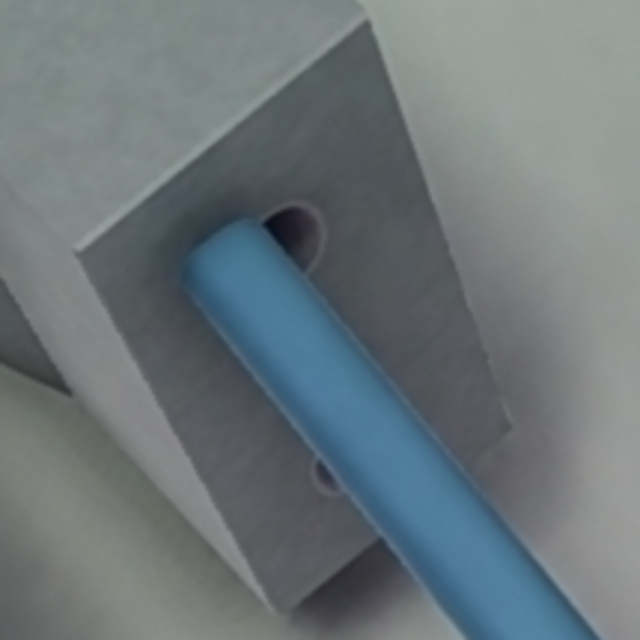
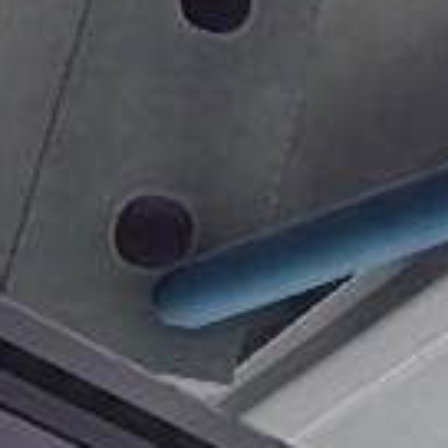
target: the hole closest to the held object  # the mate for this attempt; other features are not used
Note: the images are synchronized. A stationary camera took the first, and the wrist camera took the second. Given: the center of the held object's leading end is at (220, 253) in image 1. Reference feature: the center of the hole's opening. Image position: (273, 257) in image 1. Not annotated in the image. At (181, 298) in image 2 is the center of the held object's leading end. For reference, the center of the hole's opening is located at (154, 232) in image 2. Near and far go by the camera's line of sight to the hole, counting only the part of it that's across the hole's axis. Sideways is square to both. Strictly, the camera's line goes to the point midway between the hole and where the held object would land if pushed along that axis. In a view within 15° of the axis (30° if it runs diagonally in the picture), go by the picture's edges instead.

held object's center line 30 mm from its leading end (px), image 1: (445, 532)
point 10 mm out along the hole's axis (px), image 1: (350, 332)
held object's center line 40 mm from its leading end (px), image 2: (385, 225)
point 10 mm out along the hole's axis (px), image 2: (192, 216)
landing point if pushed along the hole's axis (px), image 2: (174, 300)
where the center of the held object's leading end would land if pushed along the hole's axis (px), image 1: (206, 239)
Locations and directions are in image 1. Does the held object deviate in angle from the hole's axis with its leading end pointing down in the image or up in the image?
up
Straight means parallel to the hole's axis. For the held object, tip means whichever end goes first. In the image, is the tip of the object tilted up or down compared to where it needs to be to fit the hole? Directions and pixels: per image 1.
up
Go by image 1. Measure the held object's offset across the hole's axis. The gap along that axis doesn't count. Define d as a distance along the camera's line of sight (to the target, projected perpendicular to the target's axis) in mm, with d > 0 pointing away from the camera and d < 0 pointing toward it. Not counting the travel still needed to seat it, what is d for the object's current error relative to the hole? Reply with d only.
-8
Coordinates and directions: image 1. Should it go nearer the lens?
No
